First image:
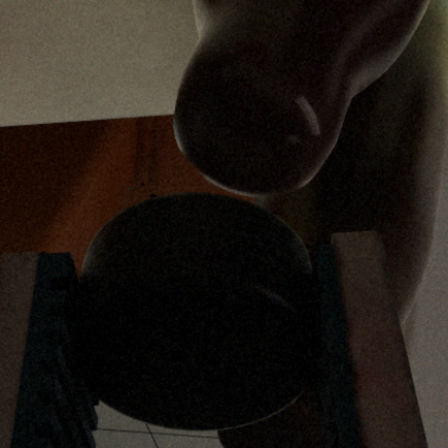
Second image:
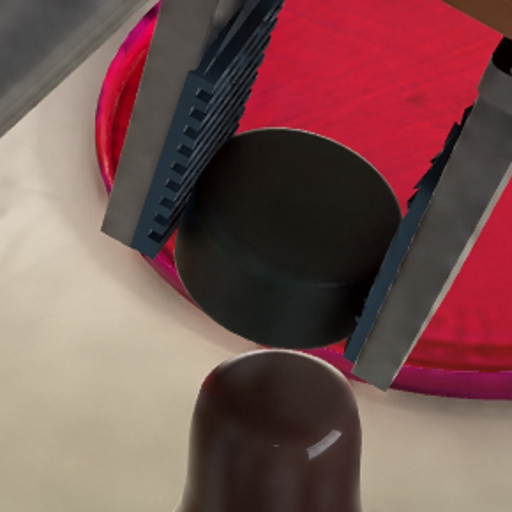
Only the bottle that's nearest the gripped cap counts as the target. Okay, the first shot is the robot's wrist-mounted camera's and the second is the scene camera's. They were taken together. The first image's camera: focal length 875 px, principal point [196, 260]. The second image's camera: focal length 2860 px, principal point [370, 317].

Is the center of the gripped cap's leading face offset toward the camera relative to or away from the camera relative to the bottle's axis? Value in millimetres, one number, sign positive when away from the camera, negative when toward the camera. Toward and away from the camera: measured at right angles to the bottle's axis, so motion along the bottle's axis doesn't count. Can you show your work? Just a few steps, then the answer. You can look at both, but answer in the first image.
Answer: The first image: leading end at [197, 277], bottle at [245, 144]
The second image: leading end at [275, 270], bottle at [277, 392]
Let g be the gap along the axis, d the offset away from the first image's camera, and s the offset to the right in the first image
s ≈ 0.6 mm
In the first image it looks 19.1 mm out along the axis: 0.63 g + 0.77 d = 19.1
In the second image it looks 18.0 mm out along the axis: 0.73 g - 0.51 d - 0.45 s = 18.0
Solving: g = 27.0 mm, d = 2.8 mm
So: 2.8

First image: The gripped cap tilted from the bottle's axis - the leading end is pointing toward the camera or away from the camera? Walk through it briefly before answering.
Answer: Leading end at [197, 277]
10 mm back along its center line: [195, 332]
If it were straight, that would be at [177, 331]
The difference has a component of 3.3 px toward the camera
At about 4.77 px/mm, that's 3.3 / 4.77 = 0.7 mm
Its back end leans asin(0.7 / 10) = 4° that way, so its leading end points away from the camera
So: Away

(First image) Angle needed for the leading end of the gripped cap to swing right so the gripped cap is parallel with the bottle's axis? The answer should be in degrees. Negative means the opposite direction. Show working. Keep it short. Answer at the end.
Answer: Leading end at [197, 277]
10 mm back along its center line: [195, 332]
If it were straight, that would be at [177, 331]
The difference has a component of 17.7 px right
At about 7.71 px/mm, that's 17.7 / 7.71 = 2.3 mm
Its back end leans asin(2.3 / 10) = 13° that way, so its leading end points left
So: 13
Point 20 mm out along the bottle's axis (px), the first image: [212, 229]
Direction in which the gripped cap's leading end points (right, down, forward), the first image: [0.03, -0.70, 0.71]
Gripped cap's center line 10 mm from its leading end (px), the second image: [293, 225]
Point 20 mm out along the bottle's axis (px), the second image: [283, 295]
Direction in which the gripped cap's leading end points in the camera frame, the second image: [-0.28, 0.65, 0.71]
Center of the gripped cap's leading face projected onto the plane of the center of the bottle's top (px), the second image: [268, 402]
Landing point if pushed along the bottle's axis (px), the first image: [243, 158]

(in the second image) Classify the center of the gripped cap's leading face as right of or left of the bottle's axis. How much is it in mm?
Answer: Left, 1.4 mm

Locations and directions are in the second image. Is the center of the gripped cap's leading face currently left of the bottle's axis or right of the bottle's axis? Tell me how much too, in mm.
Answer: Left, 1.4 mm

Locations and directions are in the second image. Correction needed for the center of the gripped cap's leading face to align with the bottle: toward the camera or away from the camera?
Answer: Away

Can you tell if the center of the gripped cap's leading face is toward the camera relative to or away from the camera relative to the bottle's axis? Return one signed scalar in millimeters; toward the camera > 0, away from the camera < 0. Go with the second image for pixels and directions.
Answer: 2.4
